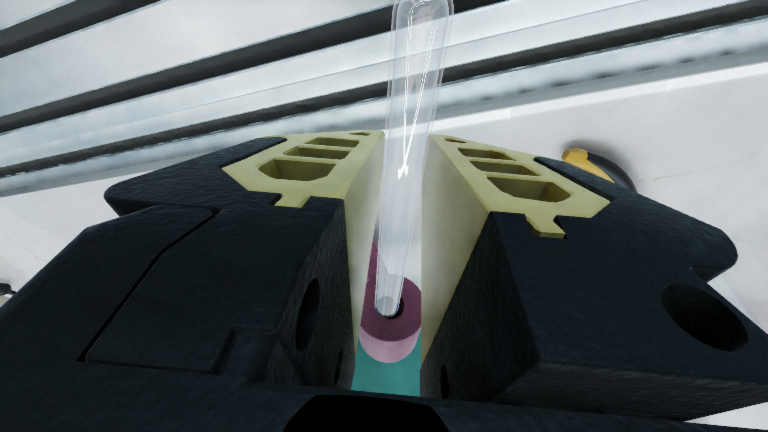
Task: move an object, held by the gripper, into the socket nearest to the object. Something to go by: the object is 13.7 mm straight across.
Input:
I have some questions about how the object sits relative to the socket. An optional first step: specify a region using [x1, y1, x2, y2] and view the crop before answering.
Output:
[330, 250, 430, 350]
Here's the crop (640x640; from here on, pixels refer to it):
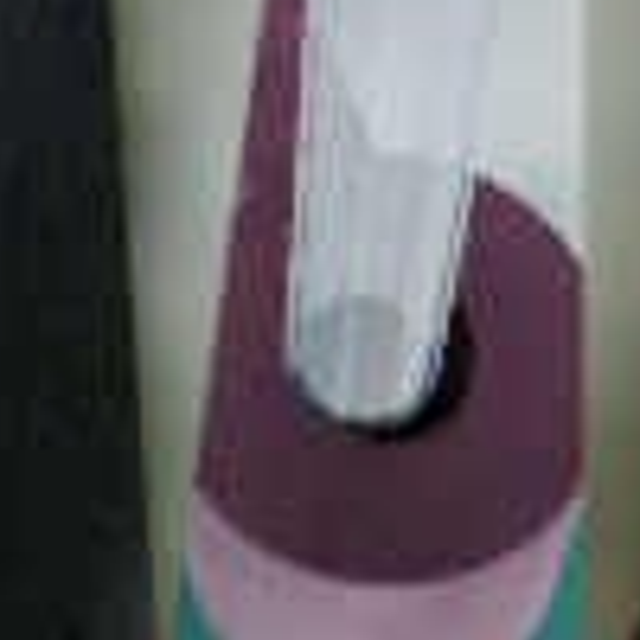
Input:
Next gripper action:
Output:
Tilt the object's tail end 2° toward the viewer, pivoting on its leading end. Move the object 2.2 mm to the right and 1.5 mm away from the viewer. Then guide it straight in.
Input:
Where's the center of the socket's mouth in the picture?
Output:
(386, 351)
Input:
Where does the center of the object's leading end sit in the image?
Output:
(362, 356)
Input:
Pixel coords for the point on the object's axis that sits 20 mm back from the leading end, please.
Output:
(375, 248)
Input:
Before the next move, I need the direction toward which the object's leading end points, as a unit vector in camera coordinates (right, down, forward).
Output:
[-0.05, 0.67, 0.74]
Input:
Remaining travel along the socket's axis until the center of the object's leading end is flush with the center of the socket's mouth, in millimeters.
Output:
2.0 mm
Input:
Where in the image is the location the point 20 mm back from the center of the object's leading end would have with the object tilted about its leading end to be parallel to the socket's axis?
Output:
(368, 256)
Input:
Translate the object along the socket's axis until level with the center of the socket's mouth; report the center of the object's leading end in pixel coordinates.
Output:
(361, 365)
